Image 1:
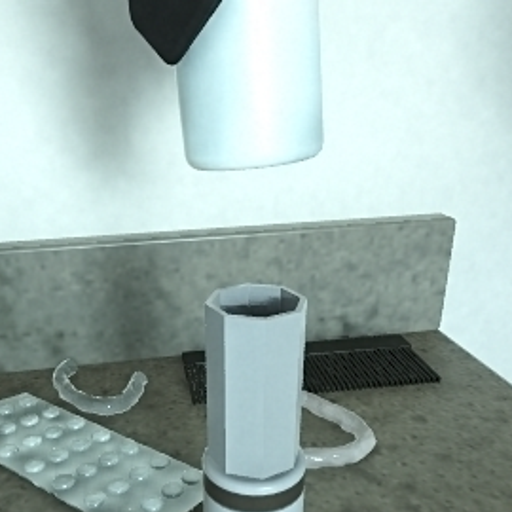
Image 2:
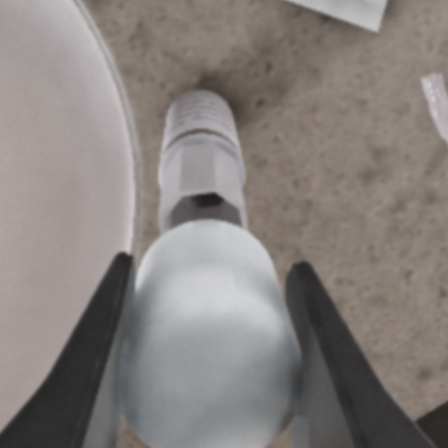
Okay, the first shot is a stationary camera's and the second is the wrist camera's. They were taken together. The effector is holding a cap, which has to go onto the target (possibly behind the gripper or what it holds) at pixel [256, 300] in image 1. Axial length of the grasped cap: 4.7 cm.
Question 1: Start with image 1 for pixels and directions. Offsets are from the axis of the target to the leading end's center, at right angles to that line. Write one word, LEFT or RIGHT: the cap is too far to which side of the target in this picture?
LEFT
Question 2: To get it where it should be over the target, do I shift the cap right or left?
right
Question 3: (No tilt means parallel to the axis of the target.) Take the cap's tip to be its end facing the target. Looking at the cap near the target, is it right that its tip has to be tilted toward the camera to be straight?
No
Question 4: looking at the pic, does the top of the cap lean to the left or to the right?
left
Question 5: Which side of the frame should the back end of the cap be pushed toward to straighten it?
Right
